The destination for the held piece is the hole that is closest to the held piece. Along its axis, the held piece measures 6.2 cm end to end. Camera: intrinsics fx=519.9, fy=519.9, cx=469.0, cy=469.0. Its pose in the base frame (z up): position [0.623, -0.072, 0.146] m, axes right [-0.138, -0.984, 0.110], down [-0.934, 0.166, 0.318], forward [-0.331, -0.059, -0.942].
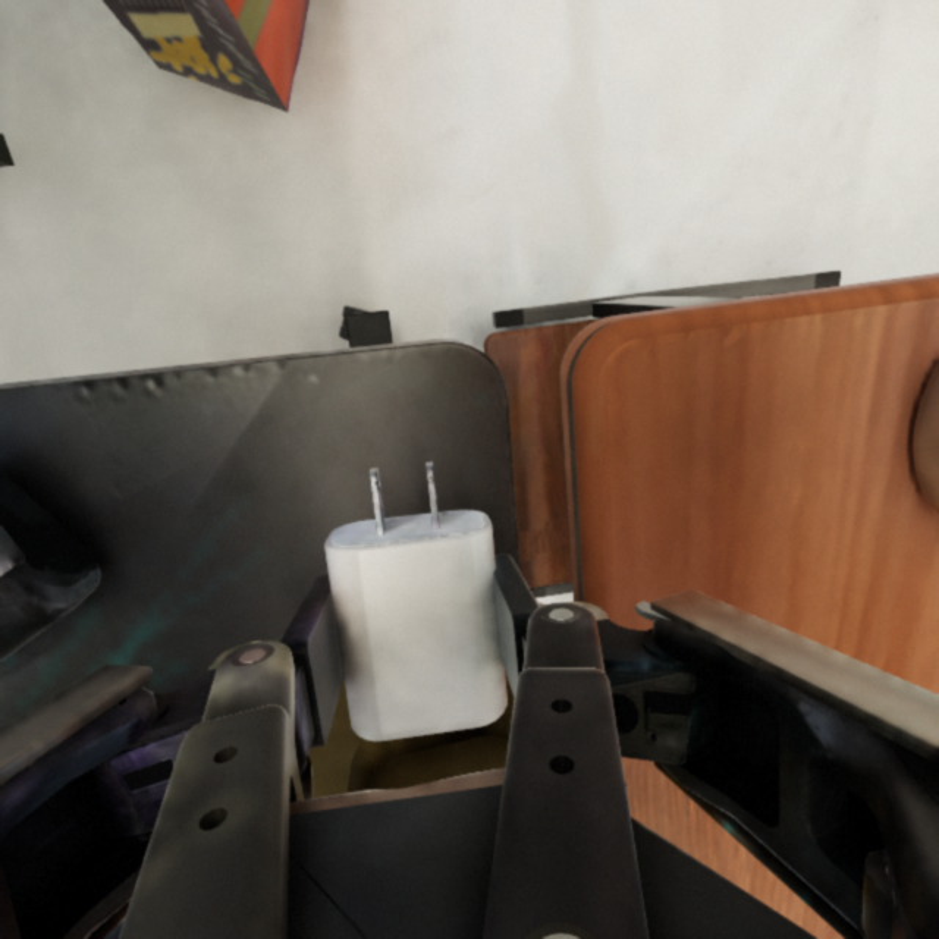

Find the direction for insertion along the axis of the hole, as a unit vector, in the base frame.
[-1.00, -0.06, 0.00]
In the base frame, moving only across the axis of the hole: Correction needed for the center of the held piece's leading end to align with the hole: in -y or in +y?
+y
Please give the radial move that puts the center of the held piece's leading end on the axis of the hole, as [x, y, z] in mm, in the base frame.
[-0.1, 2.0, 5.7]
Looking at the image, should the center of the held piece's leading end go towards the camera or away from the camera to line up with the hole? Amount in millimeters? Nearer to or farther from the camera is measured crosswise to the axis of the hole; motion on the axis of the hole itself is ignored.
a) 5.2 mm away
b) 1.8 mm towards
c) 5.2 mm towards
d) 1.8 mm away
c
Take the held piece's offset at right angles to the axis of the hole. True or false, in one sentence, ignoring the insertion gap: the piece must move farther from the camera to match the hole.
False, it must not move farther from the camera.
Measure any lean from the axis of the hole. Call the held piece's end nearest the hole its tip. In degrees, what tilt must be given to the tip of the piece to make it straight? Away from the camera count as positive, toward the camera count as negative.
+8°
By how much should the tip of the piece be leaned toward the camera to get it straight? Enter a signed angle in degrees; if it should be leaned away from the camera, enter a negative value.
-8°
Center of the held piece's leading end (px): (430, 704)
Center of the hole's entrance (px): (433, 758)
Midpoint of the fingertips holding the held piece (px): (420, 601)
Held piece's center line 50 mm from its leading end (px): (407, 514)
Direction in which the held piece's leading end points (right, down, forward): [0.09, 0.98, 0.18]
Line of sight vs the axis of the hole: 43°
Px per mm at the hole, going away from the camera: 3.2
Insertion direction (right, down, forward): [0.19, 0.92, 0.33]
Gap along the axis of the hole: 11.3 mm
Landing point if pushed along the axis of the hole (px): (439, 738)
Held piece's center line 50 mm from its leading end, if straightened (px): (380, 530)
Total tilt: 11°
